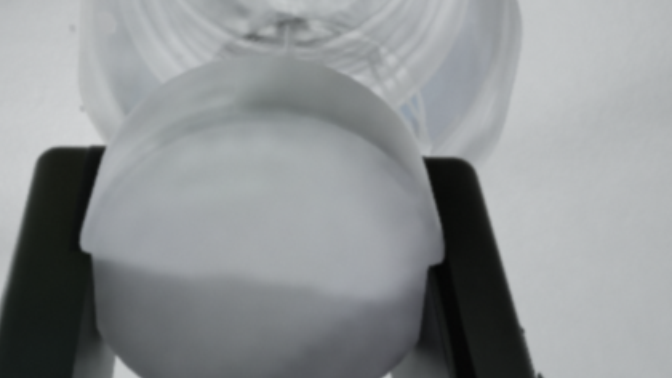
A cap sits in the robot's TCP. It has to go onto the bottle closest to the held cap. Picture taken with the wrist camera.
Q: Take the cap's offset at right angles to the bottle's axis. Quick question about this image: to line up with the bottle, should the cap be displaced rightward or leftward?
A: It should be displaced rightward.
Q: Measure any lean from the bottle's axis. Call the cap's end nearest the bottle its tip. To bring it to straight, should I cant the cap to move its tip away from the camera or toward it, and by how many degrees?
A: Tip away from the camera, 7°
